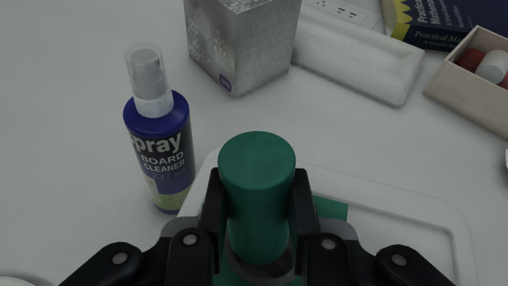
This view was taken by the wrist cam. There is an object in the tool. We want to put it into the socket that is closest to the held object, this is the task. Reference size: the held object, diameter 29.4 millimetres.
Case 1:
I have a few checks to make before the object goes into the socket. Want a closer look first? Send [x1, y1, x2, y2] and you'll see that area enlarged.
[130, 66, 350, 286]
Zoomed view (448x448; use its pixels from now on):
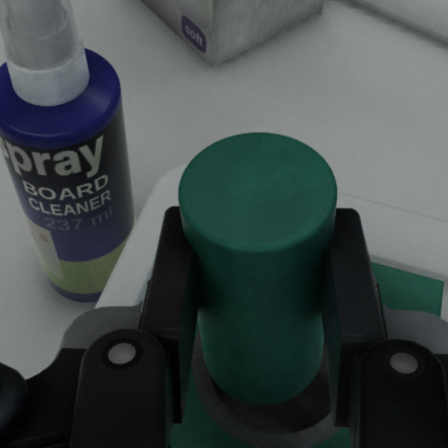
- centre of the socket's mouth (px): (278, 359)
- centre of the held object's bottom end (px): (263, 347)
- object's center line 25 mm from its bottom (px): (261, 291)
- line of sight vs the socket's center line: 22 degrees
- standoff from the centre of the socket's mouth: 2.1 mm
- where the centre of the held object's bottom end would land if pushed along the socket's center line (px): (262, 351)
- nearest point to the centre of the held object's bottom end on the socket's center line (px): (279, 356)
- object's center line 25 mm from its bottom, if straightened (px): (272, 303)

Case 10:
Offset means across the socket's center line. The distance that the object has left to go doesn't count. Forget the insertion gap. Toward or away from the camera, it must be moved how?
Toward the camera

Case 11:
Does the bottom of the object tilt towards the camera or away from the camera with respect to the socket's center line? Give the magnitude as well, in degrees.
5 degrees towards

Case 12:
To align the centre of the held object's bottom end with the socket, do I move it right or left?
right

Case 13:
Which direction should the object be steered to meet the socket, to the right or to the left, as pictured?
It should be steered to the right.
